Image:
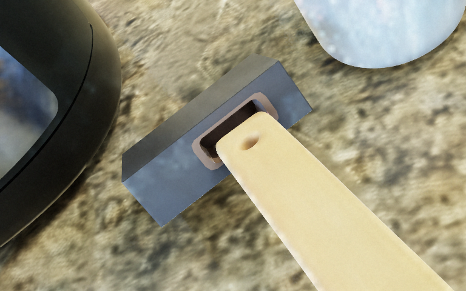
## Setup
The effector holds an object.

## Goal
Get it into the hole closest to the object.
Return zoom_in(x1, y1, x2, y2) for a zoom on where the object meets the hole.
zoom_in(180, 70, 350, 240)
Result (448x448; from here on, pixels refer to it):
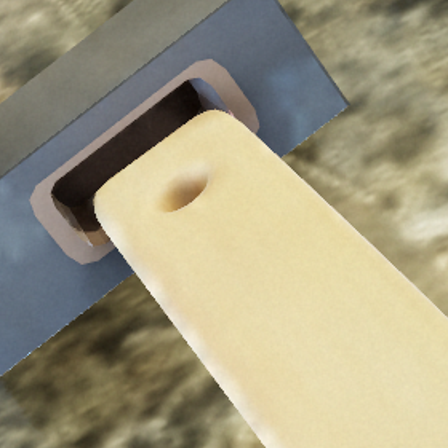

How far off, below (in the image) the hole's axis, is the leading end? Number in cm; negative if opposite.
-0.05

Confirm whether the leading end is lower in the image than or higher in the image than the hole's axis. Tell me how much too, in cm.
higher, 0.05 cm

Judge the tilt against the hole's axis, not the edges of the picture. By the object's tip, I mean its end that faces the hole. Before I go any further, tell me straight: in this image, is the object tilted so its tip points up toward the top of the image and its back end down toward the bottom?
Yes

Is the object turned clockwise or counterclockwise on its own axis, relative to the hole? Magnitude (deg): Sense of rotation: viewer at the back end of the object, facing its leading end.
clockwise, 1.5°

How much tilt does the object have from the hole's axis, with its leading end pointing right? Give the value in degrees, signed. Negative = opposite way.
-5.2
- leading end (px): (161, 164)
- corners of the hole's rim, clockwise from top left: (42, 191), (199, 69), (247, 134), (93, 254)
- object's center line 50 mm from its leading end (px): (276, 295)
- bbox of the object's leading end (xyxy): [93, 108, 225, 220]
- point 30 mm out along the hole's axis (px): (188, 206)
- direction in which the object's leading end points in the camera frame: [-0.28, -0.36, 0.89]
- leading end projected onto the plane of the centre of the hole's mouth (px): (155, 159)
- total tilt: 9.4°
